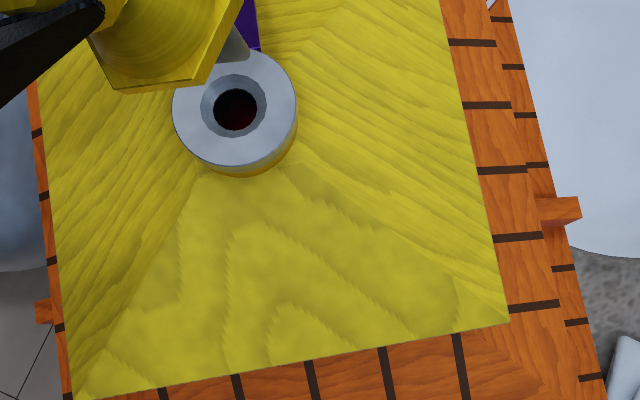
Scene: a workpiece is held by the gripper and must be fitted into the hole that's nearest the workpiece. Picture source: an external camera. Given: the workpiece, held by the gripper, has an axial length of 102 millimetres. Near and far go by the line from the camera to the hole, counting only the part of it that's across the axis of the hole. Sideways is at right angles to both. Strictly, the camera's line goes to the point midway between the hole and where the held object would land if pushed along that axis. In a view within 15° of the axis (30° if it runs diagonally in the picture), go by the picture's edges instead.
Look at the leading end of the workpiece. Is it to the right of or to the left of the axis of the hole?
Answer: right
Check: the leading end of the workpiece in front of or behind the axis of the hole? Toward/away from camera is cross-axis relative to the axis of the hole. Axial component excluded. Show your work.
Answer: Bottom at (243, 53), hole at (233, 105)
Gap along the axis ≈ 15.5 mm
Pushed straight in, it lands at (252, 77)
Its miss has a component of 18.4 px away from the viewer
Scale that way ≈ 3.95 px/mm
Offset = 18.4 / 3.95 = 4.7 mm
So: behind
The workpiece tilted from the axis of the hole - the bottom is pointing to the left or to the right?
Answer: right
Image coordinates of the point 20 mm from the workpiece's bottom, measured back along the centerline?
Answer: (198, 31)
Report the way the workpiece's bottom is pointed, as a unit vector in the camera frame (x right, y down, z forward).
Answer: [0.39, 0.10, 0.92]
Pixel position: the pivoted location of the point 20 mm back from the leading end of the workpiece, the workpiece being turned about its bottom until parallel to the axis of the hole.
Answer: (229, 16)
